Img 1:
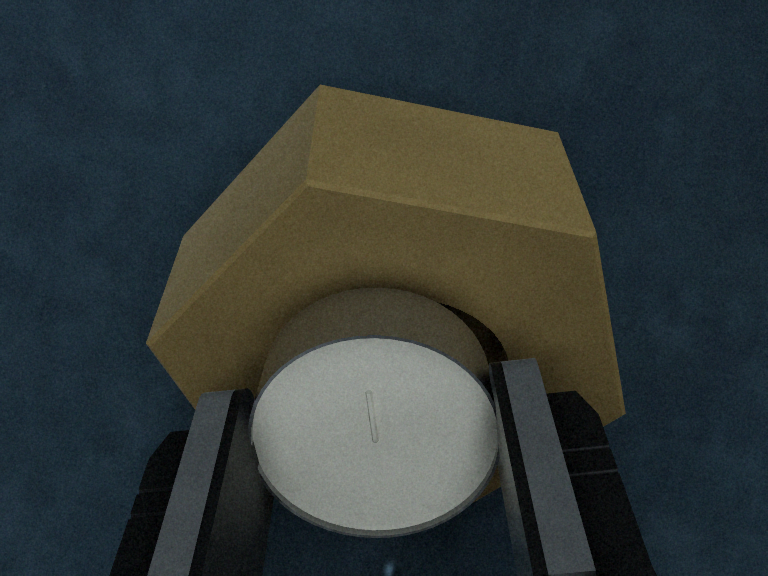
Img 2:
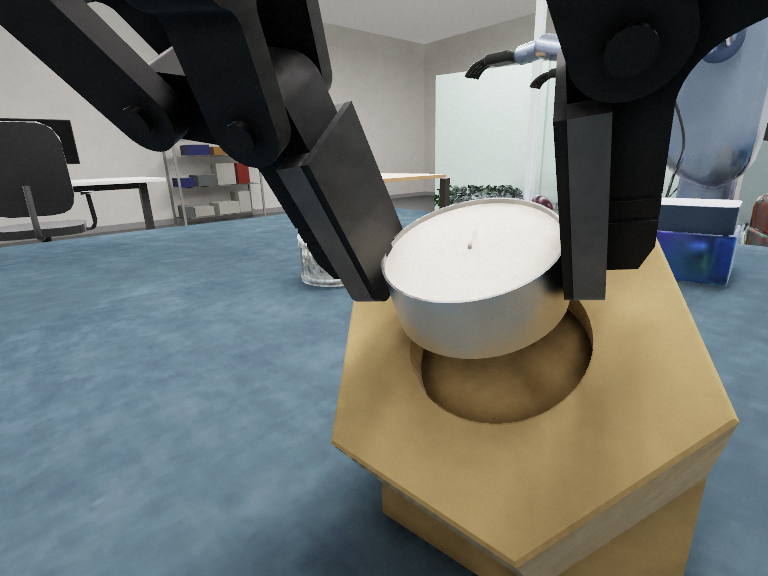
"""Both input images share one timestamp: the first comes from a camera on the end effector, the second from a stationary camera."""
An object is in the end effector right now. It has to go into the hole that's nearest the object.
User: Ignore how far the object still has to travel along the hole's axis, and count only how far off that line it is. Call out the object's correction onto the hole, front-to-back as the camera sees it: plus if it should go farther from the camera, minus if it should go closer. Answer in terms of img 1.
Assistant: +6.0 mm

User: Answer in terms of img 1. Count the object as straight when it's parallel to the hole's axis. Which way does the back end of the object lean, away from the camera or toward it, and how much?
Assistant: Toward the camera, 13 degrees.

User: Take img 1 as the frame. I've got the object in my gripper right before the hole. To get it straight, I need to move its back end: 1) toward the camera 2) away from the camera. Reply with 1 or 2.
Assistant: 2

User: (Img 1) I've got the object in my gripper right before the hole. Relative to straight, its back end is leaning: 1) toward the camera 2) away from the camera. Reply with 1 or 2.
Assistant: 1

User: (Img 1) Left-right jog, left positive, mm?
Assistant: -3.5 mm
